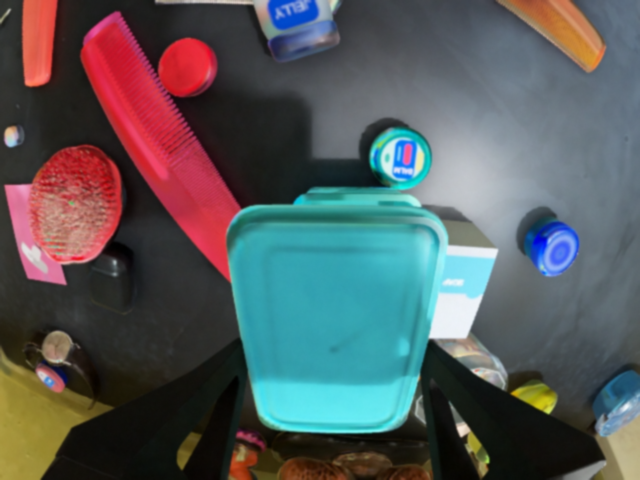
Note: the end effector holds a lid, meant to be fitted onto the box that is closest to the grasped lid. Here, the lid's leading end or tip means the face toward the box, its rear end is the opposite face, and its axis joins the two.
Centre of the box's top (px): (354, 285)
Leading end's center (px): (334, 343)
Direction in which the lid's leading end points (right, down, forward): [0.03, -0.41, 0.91]
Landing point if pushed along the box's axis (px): (333, 260)
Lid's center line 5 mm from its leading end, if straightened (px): (334, 352)

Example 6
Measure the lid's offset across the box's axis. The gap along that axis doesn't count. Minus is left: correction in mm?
10.6 mm

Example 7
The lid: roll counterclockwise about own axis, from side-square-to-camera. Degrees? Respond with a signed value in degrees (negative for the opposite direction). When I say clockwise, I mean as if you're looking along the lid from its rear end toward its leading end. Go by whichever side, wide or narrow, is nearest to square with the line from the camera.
-1

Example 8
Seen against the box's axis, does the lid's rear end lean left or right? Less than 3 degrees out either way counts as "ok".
ok

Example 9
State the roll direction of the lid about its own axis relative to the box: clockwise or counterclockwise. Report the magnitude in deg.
0 degrees

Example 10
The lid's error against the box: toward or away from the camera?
Toward

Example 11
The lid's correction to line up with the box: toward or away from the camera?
Away
